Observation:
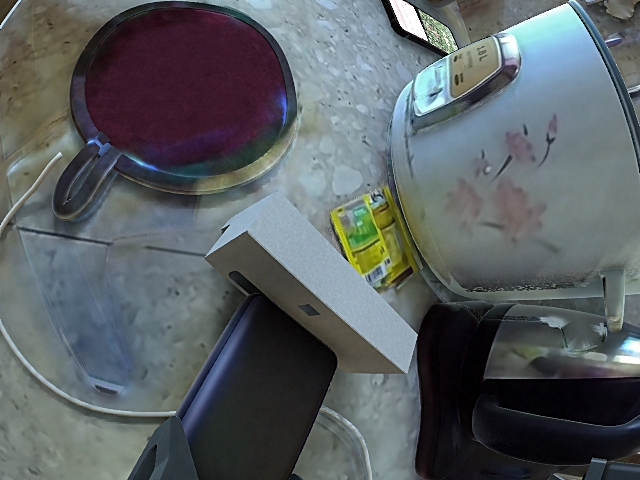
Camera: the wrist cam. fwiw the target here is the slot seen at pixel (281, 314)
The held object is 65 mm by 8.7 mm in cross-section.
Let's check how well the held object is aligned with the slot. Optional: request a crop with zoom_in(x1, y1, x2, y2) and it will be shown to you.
zoom_in(110, 150, 440, 480)
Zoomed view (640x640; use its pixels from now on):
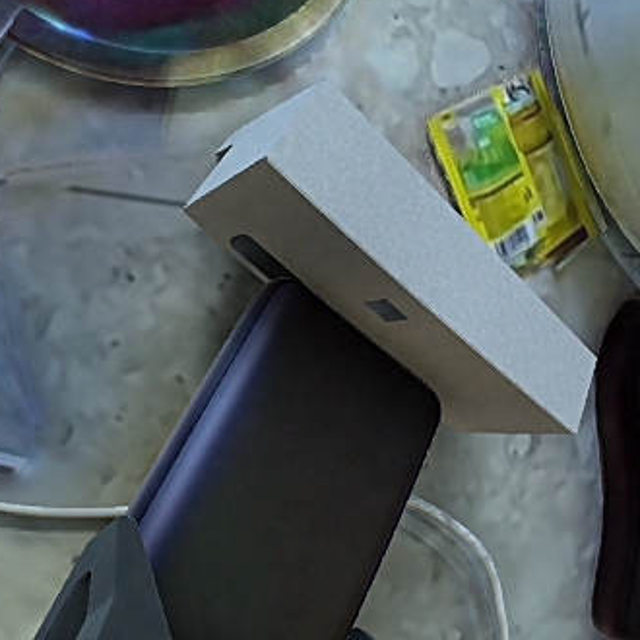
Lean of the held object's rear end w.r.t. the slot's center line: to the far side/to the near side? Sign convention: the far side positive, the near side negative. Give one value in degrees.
-1
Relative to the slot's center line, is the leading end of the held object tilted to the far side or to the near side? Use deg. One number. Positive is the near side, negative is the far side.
-1
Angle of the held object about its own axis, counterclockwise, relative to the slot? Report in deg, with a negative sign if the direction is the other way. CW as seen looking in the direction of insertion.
-1
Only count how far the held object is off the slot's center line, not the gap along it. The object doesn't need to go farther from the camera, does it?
No, it doesn't.
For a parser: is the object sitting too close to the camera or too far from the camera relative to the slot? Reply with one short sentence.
It is too far from the camera.
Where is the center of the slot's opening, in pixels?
(332, 319)
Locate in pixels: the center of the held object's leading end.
(366, 340)
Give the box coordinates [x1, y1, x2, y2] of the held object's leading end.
[283, 273, 438, 395]
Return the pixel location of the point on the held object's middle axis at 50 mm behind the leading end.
(282, 511)
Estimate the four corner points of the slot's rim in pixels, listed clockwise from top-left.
(225, 241), (245, 232), (430, 385), (403, 386)
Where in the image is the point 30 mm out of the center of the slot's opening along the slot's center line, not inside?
(278, 417)
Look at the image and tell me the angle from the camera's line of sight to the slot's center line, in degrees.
67°
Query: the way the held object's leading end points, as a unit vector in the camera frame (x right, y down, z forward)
[0.36, -0.69, 0.63]
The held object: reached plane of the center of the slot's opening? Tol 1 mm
Yes
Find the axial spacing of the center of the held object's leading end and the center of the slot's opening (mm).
0.1 mm
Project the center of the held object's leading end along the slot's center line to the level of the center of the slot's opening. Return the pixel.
(366, 340)
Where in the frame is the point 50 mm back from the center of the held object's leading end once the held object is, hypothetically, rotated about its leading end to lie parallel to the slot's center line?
(280, 510)
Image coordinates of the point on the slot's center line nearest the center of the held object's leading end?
(332, 319)
